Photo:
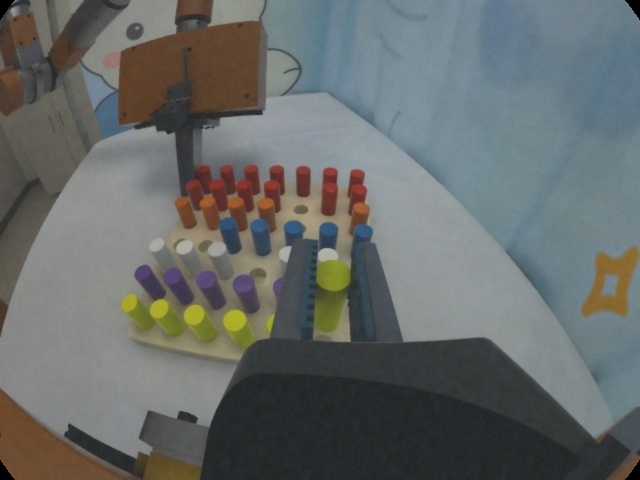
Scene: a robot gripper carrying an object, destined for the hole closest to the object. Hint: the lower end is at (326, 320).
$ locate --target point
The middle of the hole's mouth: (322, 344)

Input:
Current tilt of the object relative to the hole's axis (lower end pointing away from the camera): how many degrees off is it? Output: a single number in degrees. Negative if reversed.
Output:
0
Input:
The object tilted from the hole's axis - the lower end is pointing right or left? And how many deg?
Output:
0 degrees
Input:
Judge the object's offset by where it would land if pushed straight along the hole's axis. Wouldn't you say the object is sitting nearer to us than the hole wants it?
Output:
Yes
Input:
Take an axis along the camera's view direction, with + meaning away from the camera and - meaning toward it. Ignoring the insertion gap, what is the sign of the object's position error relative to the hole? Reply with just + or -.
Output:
-
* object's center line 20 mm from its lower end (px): (329, 300)
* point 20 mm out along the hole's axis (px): (324, 333)
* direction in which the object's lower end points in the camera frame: [-0.04, 0.67, 0.74]
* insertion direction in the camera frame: [-0.04, 0.68, 0.74]
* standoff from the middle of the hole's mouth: 47.2 mm
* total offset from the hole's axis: 4.1 mm
